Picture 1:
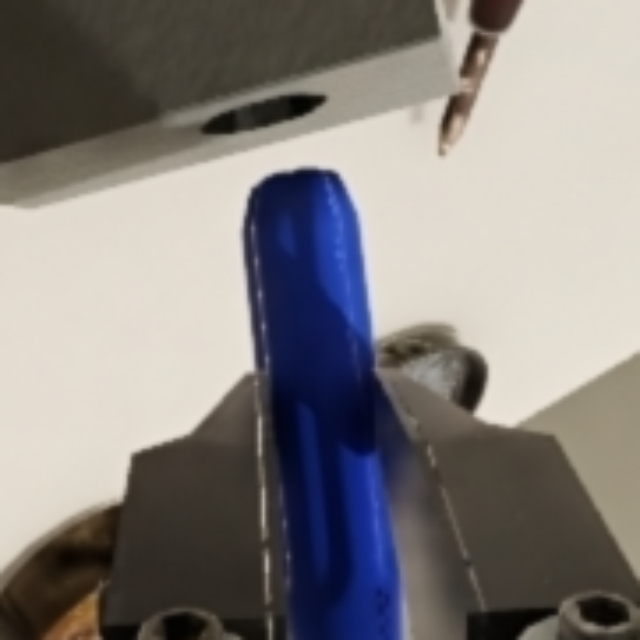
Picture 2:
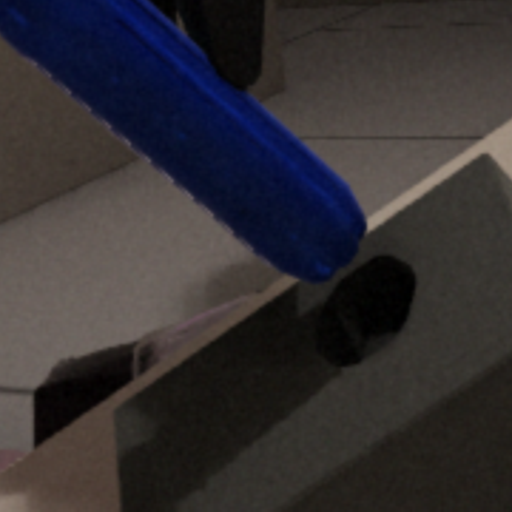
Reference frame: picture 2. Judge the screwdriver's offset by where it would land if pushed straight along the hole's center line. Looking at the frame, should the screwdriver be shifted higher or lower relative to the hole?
Lower
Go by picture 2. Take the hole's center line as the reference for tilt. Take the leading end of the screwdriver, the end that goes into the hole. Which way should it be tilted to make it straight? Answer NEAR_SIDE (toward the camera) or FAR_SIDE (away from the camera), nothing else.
FAR_SIDE
